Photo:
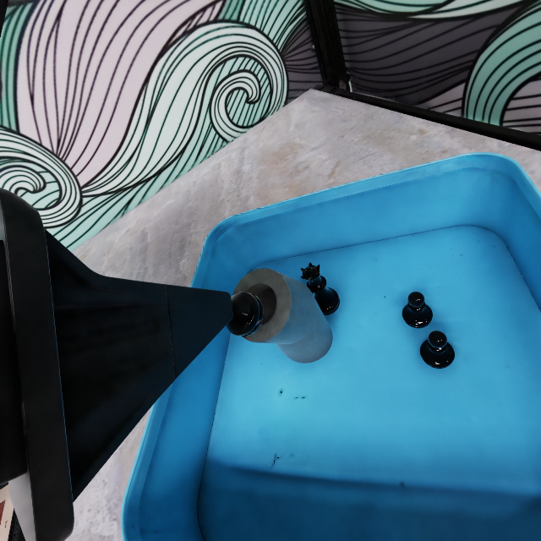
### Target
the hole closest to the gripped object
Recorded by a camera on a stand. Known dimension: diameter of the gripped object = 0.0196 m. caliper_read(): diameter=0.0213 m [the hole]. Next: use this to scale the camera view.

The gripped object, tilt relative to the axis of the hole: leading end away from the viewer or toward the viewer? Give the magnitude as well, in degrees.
8° toward
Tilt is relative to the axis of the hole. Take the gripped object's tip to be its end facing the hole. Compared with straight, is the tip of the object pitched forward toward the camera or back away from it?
The tip is pitched forward toward the camera.
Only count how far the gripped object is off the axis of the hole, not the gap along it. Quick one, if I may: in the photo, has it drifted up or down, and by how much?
Down, 6 mm
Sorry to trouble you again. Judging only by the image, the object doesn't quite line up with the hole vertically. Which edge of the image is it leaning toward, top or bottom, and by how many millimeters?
Bottom, 6 mm
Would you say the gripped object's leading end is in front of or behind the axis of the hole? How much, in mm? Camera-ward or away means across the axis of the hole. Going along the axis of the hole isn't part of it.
3 mm in front
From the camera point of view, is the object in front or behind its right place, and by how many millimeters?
In front, 3 mm
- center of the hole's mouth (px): x=258, y=304
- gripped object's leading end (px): x=248, y=314
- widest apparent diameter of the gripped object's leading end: 43 px
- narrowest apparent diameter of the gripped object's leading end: 30 px
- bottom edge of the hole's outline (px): x=254, y=325
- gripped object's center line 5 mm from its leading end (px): x=240, y=313
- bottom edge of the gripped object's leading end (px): x=243, y=336
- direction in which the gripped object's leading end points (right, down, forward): [0.65, 0.25, 0.72]
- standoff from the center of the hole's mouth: 11 mm
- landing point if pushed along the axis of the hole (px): x=261, y=317
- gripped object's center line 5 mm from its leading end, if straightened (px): x=241, y=313
